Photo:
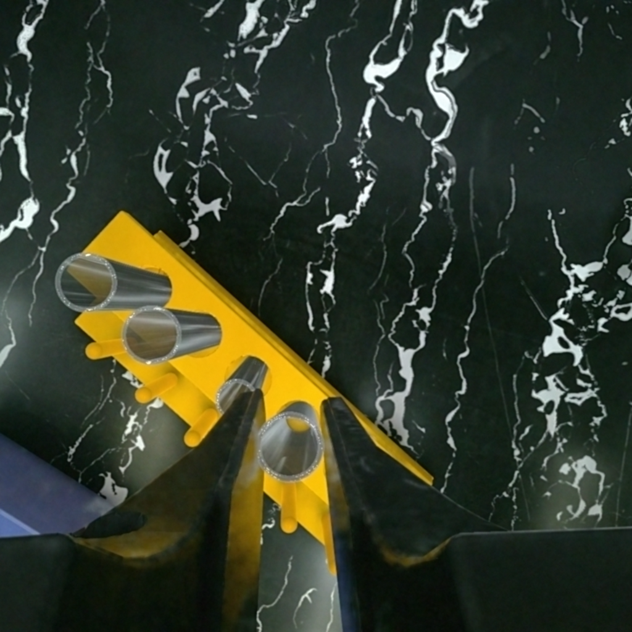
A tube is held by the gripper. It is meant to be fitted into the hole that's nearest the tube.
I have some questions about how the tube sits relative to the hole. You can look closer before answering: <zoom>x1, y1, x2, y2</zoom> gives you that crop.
<zoom>240, 360, 350, 470</zoom>
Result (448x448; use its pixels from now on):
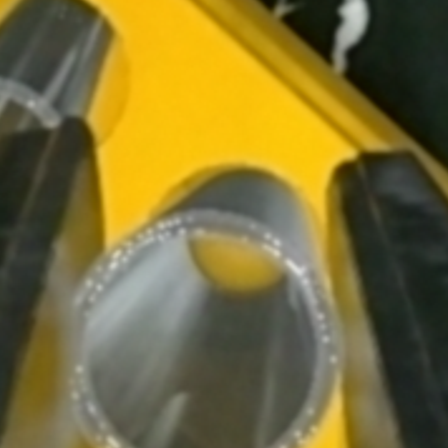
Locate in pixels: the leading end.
(245, 230)
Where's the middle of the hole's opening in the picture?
(234, 256)
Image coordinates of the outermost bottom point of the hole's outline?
(234, 349)
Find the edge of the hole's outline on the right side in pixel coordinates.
(328, 255)
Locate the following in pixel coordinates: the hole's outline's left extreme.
(140, 257)
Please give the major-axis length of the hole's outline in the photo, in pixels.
188
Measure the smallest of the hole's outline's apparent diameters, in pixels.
183
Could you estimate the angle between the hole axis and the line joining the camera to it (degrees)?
11
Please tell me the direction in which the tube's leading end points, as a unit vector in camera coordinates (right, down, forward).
[-0.01, 0.13, 0.99]
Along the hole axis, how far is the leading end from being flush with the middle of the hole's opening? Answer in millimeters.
Hard to tell from nearly end-on: probably 0 to 11 mm. A look from the side would settle it.
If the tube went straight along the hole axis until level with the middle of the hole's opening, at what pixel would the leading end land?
(245, 228)
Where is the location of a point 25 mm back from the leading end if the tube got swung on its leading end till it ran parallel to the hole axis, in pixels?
(250, 272)
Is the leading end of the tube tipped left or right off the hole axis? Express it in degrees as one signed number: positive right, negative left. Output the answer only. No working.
2
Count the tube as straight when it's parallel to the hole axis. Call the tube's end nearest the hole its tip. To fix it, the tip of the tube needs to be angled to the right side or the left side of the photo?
It needs to be angled to the left side.
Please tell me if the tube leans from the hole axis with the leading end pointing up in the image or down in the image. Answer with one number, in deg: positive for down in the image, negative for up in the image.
7
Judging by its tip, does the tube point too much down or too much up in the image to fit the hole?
down
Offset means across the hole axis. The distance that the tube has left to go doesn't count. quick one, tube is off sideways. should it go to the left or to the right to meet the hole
to the left
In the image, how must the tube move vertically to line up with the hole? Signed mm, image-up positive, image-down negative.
-3.3 mm
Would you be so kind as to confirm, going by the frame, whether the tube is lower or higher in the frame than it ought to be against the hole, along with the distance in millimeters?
Higher, 3.3 mm
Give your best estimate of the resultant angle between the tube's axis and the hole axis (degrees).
8
